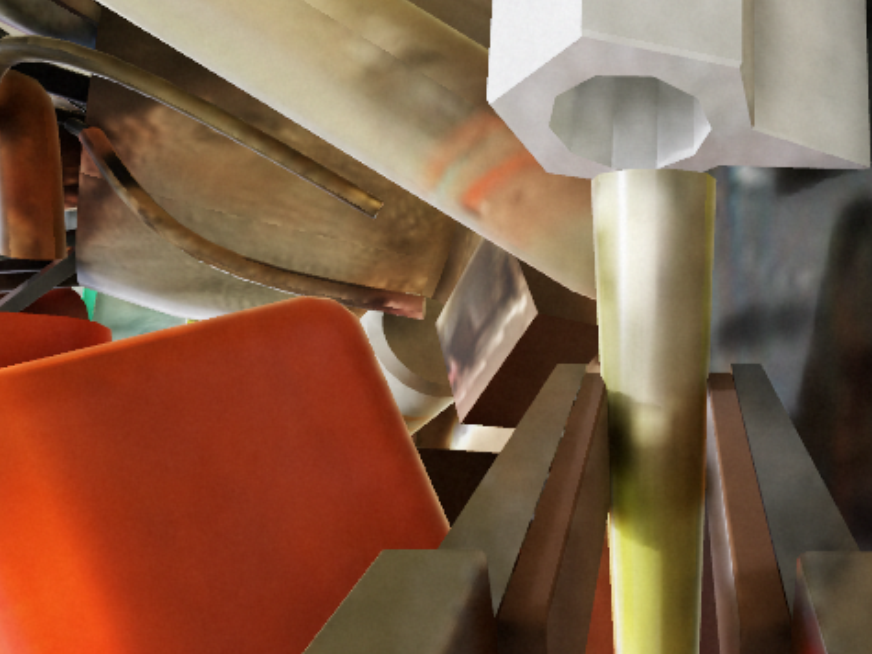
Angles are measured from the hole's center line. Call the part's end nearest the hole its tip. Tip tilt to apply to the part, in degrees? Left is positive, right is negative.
-2°

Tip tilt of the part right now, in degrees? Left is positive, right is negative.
+2°

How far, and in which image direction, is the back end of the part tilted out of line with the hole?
2° to the right

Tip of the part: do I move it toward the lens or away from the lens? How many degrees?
Away from the lens, 18°

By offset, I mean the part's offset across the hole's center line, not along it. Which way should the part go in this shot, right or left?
It should go left.

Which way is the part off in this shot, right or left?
It's off to the right.

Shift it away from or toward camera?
Away

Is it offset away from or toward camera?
Toward
